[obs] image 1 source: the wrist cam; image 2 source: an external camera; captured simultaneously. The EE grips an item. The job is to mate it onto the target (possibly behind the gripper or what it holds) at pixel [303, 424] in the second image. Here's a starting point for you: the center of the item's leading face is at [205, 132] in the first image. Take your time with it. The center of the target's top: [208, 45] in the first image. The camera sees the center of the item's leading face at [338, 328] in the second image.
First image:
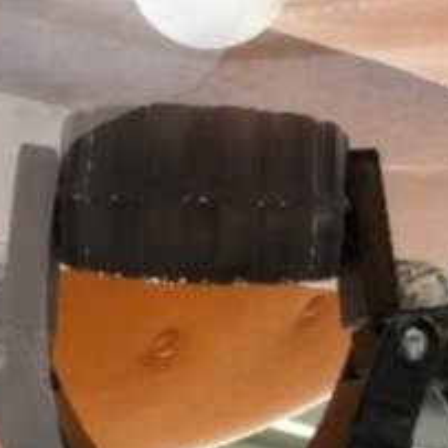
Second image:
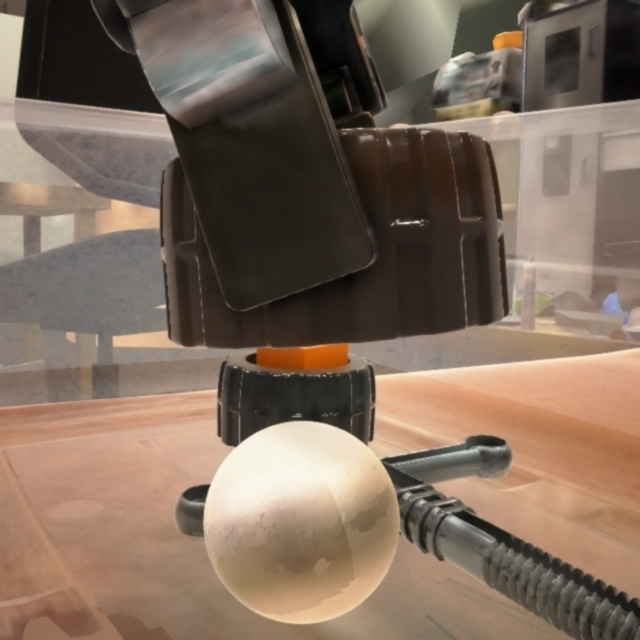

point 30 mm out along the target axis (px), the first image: [203, 186]
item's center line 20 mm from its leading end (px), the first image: [201, 223]
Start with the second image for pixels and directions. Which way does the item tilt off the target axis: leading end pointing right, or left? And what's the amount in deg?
5.5 degrees right
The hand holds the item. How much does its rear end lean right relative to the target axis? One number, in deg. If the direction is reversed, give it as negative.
-5.5
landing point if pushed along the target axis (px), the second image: [336, 426]
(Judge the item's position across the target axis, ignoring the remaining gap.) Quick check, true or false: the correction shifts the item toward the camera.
False
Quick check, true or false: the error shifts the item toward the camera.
True
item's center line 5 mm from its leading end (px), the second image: [336, 301]
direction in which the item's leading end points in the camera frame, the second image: [0.08, 0.99, 0.08]
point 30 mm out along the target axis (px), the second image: [306, 263]
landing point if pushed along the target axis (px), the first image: [207, 51]
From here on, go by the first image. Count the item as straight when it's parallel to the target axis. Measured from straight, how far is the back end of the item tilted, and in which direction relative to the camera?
5.4°, toward the camera
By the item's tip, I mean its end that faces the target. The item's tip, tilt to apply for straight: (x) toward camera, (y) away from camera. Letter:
x
